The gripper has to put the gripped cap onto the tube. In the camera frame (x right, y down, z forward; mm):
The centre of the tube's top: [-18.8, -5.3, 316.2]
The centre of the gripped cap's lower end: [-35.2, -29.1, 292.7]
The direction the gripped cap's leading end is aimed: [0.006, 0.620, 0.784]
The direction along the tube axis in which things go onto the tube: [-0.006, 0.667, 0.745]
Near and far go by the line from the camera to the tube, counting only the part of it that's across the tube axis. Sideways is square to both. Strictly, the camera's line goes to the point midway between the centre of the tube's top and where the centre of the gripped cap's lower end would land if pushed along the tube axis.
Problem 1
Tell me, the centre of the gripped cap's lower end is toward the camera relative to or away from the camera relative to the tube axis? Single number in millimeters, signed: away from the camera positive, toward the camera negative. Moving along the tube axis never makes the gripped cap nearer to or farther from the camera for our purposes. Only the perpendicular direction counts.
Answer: 3.9
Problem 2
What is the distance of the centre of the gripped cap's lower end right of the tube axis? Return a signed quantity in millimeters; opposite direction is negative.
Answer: -16.2
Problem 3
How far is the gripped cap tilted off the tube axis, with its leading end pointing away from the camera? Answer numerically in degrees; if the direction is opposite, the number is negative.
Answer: 3
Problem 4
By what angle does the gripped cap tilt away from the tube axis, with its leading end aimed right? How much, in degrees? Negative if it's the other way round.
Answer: 1
